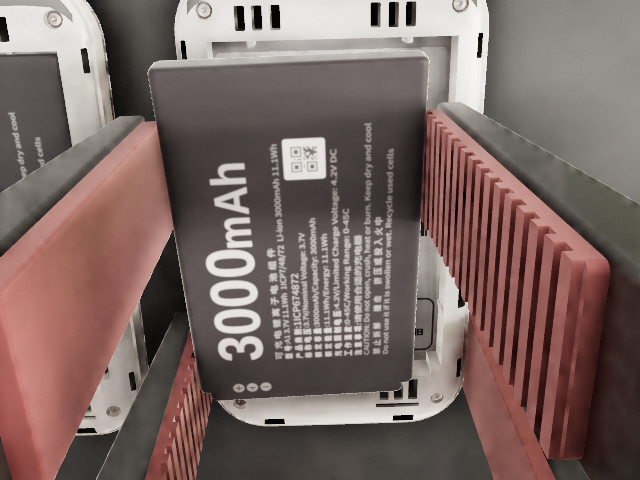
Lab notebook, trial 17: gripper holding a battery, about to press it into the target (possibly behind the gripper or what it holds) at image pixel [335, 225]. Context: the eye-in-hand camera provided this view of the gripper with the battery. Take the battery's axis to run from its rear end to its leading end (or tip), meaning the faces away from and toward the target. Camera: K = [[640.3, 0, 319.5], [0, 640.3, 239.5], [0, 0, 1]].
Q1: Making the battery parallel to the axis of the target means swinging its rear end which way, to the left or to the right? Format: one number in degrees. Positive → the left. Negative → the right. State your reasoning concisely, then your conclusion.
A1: Leading end at (299, 238)
10 mm back along its center line: (299, 264)
If it were straight, that would be at (298, 257)
The difference has a component of 0.9 px to the right
At about 5.14 px/mm, that's 0.9 / 5.14 = 0.2 mm
Its rear end leans asin(0.2 / 10) = 1° that way, so its leading end points to the left
Answer: 1
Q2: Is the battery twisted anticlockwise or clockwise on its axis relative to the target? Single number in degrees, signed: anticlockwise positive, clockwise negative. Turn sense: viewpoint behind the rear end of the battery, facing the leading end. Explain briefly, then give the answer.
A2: Across its leading end, its midline runs from (181, 244) to (415, 232)
Matched to the target, that would run from (181, 243) to (415, 234)
So it's rolled about 1° anticlockwise
Answer: 1
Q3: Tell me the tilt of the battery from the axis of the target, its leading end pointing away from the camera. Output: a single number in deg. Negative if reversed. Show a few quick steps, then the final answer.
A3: If it were straight, the battery would be seen about 22° from end-on
It's seen about 30° from end-on
Its rear end leans 30 - 22 = 8° further from the camera, so its leading end points nearer to the camera
Answer: -8
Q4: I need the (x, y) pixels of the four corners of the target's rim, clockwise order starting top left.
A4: (204, 40), (460, 33), (441, 374), (234, 381)
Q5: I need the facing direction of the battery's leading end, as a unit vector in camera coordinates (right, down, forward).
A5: [-0.05, -0.50, 0.87]
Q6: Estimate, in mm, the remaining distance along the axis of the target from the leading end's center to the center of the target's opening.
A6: 6.8 mm
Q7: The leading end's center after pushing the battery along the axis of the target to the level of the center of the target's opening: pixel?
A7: (299, 227)
